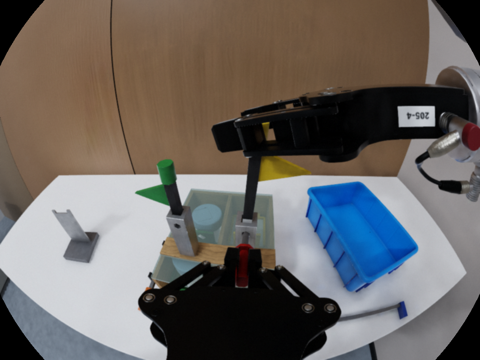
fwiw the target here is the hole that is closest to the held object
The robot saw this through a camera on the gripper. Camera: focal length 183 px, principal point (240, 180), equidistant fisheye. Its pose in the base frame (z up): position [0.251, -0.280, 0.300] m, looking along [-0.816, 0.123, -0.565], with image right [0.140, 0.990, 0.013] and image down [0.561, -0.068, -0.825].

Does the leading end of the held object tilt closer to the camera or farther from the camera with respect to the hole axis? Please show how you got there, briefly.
If it were straight, the held object would be seen about 51° from end-on
It's seen about 35° from end-on
Its tail end leans 51 - 35 = 16° closer to the camera, so its leading end points farther from the camera
Final answer: farther
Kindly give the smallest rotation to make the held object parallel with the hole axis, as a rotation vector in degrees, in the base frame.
[4, 16, -1]
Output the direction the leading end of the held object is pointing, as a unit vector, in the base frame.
[-0.94, 0.21, -0.28]
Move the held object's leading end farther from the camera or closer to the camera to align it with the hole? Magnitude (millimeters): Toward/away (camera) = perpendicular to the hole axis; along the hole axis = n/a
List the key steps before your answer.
Leading end at (245, 232), hole at (245, 234)
Gap along the axis ≈ 2.8 mm
Pushed straight in, it lands at (246, 230)
Its miss has a component of 4.3 px closer to the camera
Scale that way ≈ 0.66 px/mm
Offset = 4.3 / 0.66 = 6.5 mm
Final answer: farther, 6.5 mm
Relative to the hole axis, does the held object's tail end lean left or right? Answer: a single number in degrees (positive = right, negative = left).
1
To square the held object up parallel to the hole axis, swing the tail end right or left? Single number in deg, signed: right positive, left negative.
-1
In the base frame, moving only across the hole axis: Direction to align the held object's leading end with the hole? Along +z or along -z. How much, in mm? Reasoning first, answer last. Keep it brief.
Move right ≈ 0.0 mm, along [0.24, 0.97, -0.03]
Move farther from the camera ≈ 6.6 mm, along [-0.01, -0.03, -1.00]
z: 0.0 × -0.03 + 6.6 × -1.0 = -6.6 mm
Final answer: -z, 6.6 mm
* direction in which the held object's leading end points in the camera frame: [0.07, -0.31, 0.95]
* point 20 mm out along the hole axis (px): (243, 251)
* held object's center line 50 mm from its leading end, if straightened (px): (240, 281)
